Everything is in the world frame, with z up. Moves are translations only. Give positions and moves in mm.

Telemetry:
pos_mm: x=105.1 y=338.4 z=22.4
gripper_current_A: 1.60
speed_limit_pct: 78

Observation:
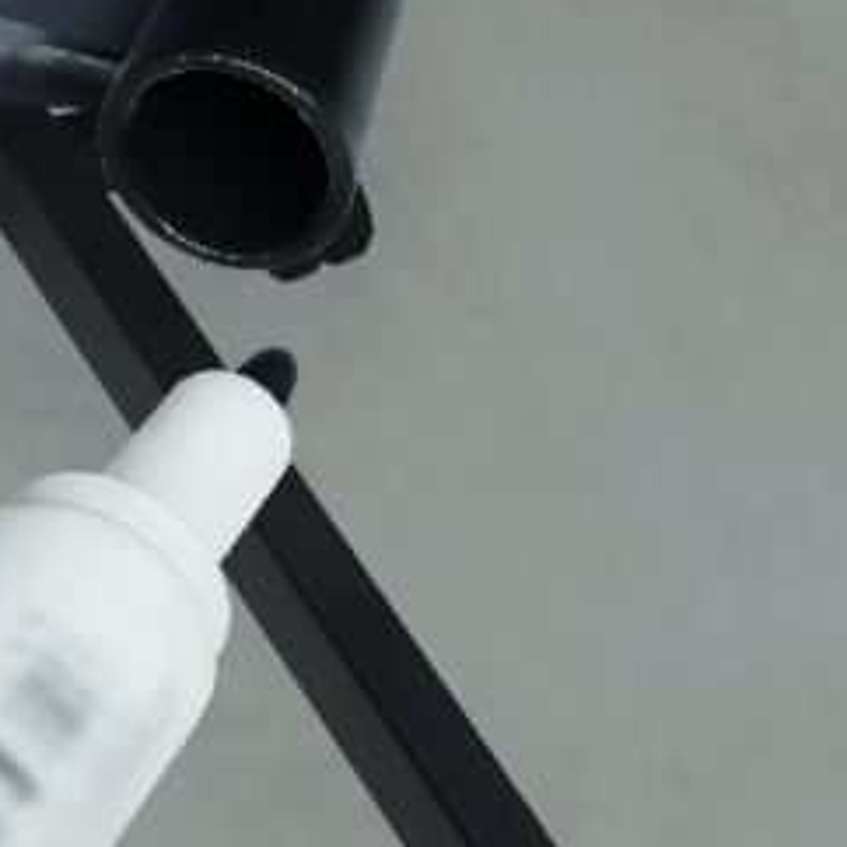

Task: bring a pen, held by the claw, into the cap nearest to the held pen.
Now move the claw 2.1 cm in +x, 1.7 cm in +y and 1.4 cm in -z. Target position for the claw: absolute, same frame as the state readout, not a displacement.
x=126.1 y=355.4 z=8.4
